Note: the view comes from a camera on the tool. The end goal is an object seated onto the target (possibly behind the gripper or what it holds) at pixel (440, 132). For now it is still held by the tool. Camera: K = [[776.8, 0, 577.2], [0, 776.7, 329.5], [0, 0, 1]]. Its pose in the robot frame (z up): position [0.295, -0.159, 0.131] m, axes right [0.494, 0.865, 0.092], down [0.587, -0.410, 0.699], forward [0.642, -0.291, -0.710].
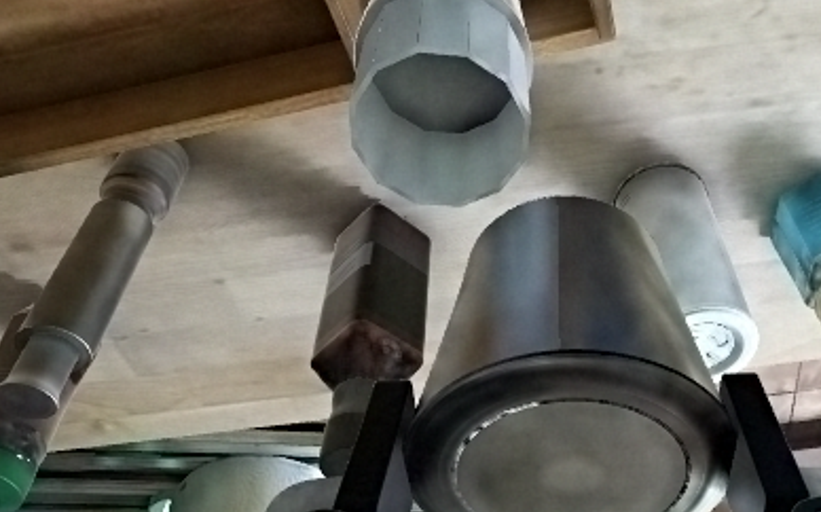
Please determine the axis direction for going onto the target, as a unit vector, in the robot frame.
[0.00, 0.00, -1.00]
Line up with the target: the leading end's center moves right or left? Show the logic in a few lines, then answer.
Leading end at (564, 277), target at (440, 132)
Gap along the axis ≈ 20.0 mm
Pushed straight on, it lands at (558, 228)
Its miss has a component of 113.1 px right
Scale that way ≈ 4.0 px/mm
Offset = 113.1 / 4.0 = 28.3 mm
So: Left
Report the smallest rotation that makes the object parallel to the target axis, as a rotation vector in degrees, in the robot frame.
[-2, 3, 0]
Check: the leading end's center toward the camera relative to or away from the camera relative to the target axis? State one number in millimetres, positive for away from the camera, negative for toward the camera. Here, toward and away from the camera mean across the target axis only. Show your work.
Leading end at (564, 277), target at (440, 132)
Gap along the axis ≈ 20.0 mm
Pushed straight on, it lands at (558, 228)
Its miss has a component of 97.9 px away from the camera
Scale that way ≈ 3.37 px/mm
Offset = 97.9 / 3.37 = 29.1 mm
So: 29.1
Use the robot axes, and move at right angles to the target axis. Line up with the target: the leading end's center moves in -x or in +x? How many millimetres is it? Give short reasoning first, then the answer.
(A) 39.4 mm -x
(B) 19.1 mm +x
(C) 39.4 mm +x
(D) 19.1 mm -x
Move right ≈ -28.3 mm, along [0.52, 0.85, 0.00]
Move away from the camera ≈ -29.0 mm, along [0.85, -0.52, 0.00]
x: -28.3 × 0.52 + -29.0 × 0.85 = -39.4 mm
So: A
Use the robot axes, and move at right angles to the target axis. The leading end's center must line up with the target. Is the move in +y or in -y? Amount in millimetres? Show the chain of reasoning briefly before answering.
Move right ≈ -28.3 mm, along [0.52, 0.85, 0.00]
Move away from the camera ≈ -29.0 mm, along [0.85, -0.52, 0.00]
y: -28.3 × 0.85 + -29.0 × -0.52 = -9.0 mm
So: 9.0 mm -y
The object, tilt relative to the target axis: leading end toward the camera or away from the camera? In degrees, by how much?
1 degree away
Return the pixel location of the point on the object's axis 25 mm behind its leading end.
(566, 347)
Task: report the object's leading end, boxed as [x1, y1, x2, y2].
[467, 194, 661, 346]
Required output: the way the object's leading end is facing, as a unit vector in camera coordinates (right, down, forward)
[-0.03, -0.68, 0.73]
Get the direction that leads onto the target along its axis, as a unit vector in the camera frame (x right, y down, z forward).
[-0.09, -0.70, 0.71]
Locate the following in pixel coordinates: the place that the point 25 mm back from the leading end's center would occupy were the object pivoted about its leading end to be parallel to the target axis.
(573, 349)
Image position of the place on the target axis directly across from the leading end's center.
(437, 180)
